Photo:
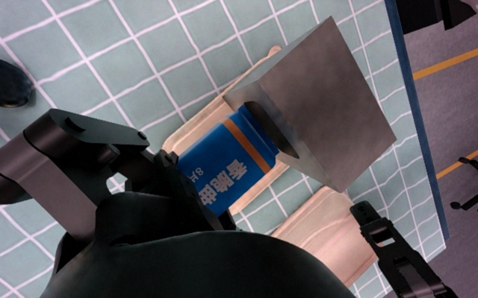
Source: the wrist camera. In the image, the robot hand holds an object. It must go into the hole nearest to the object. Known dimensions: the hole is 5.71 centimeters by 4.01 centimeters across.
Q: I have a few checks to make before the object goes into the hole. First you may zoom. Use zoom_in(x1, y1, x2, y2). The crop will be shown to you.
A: zoom_in(200, 50, 360, 210)
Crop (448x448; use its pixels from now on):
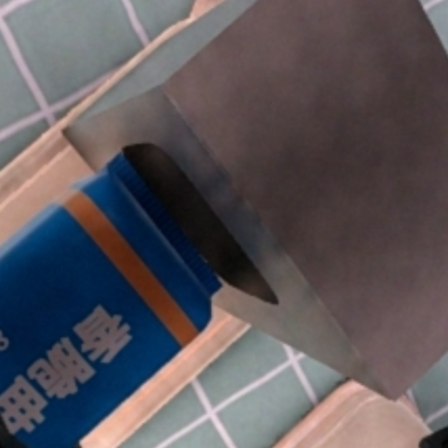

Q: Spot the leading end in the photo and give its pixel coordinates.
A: (174, 221)

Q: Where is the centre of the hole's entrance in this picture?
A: (196, 224)

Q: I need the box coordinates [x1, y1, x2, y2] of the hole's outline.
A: [115, 139, 290, 312]

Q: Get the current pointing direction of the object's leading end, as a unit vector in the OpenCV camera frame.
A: [0.75, -0.66, 0.07]

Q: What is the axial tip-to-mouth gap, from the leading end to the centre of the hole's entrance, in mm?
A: 3.2

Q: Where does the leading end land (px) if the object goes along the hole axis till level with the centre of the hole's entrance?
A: (182, 214)

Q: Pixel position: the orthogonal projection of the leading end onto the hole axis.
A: (188, 231)

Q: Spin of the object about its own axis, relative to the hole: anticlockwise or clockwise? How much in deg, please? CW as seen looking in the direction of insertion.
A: 0.9° anticlockwise

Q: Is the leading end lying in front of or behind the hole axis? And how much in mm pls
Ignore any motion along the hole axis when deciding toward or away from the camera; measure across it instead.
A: Hard to tell from this view: somewhere between 3.0 mm behind and 13.0 mm behind. I'd look again from closer, or from another side.

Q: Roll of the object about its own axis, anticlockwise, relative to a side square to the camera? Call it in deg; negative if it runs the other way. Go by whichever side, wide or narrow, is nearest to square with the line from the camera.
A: -16.4
